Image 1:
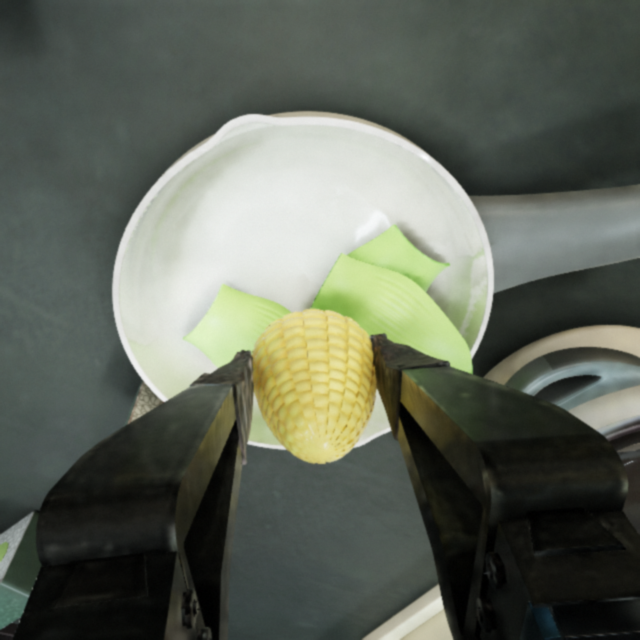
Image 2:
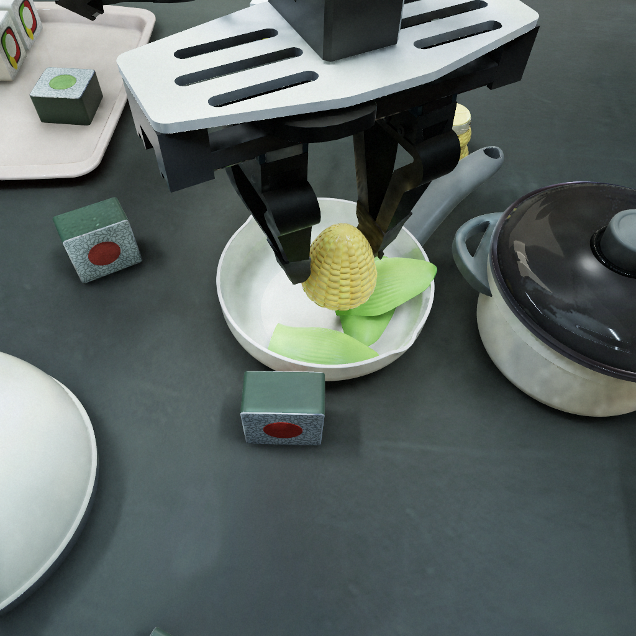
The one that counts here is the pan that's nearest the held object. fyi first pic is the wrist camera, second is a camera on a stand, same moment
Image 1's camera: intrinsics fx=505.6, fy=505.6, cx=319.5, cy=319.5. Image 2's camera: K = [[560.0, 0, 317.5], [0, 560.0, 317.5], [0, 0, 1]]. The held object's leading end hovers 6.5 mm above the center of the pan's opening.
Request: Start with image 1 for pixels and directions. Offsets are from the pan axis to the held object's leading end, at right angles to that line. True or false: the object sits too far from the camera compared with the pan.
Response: True
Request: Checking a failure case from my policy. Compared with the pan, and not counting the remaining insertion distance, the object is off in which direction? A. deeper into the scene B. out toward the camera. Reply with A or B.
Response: A
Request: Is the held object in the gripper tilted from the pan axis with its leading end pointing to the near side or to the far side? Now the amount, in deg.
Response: 0°
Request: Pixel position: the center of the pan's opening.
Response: (307, 317)
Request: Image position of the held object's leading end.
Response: (313, 359)
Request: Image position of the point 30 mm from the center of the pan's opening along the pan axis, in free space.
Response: (312, 378)
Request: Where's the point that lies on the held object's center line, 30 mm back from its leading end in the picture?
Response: (320, 428)
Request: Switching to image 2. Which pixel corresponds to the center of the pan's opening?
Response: (325, 274)
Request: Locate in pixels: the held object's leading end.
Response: (338, 281)
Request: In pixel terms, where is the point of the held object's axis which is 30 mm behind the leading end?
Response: (341, 242)
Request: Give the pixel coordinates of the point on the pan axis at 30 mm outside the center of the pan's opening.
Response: (327, 236)
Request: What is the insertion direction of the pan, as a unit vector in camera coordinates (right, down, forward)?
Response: [-0.03, 0.57, 0.82]
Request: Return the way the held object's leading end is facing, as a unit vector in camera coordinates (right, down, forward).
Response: [-0.03, 0.57, 0.82]
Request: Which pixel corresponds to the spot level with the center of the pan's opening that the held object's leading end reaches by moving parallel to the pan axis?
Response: (337, 289)
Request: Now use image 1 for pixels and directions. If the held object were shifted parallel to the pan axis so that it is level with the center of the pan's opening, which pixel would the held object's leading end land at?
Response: (312, 347)
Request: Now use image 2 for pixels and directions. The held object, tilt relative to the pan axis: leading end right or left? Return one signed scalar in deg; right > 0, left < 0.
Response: 0
